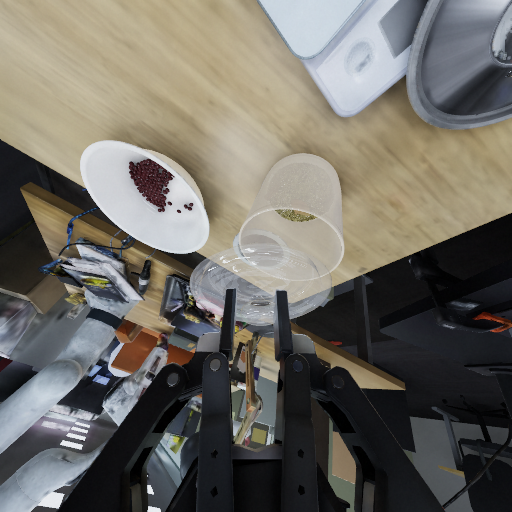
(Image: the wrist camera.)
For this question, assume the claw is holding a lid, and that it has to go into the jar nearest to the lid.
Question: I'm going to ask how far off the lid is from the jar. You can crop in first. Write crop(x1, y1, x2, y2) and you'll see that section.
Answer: crop(130, 110, 370, 350)
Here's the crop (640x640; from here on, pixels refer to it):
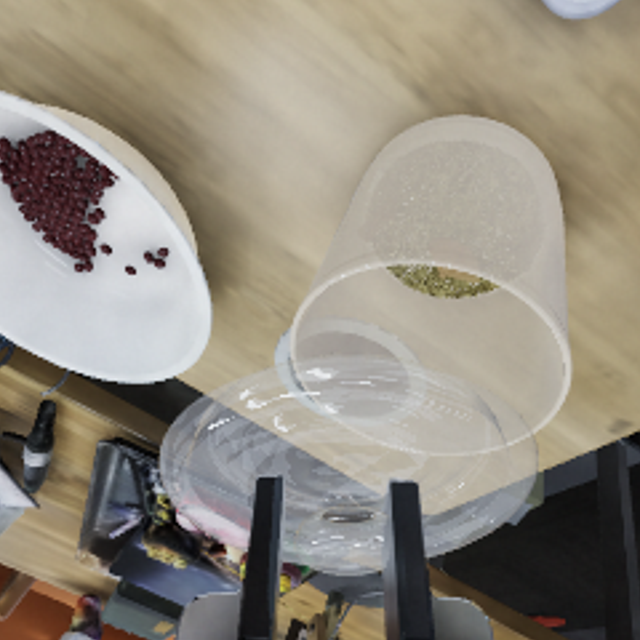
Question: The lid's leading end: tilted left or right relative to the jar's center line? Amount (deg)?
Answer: 14 degrees left
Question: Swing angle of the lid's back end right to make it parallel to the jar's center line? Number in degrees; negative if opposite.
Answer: -14
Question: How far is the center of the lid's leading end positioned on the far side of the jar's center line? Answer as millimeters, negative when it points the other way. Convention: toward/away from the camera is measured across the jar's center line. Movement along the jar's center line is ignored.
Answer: -9.0
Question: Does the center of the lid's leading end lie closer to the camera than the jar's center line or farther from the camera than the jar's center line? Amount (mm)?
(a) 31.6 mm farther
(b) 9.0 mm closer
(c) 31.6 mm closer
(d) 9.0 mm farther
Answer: b
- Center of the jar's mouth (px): [421, 375]
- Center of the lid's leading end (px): [347, 449]
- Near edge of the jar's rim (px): [453, 269]
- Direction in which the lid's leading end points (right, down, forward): [0.00, -0.77, 0.64]
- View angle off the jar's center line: 48 degrees
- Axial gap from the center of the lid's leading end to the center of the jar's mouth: 40.1 mm
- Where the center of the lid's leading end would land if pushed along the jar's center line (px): [378, 344]
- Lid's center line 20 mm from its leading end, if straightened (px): [328, 516]
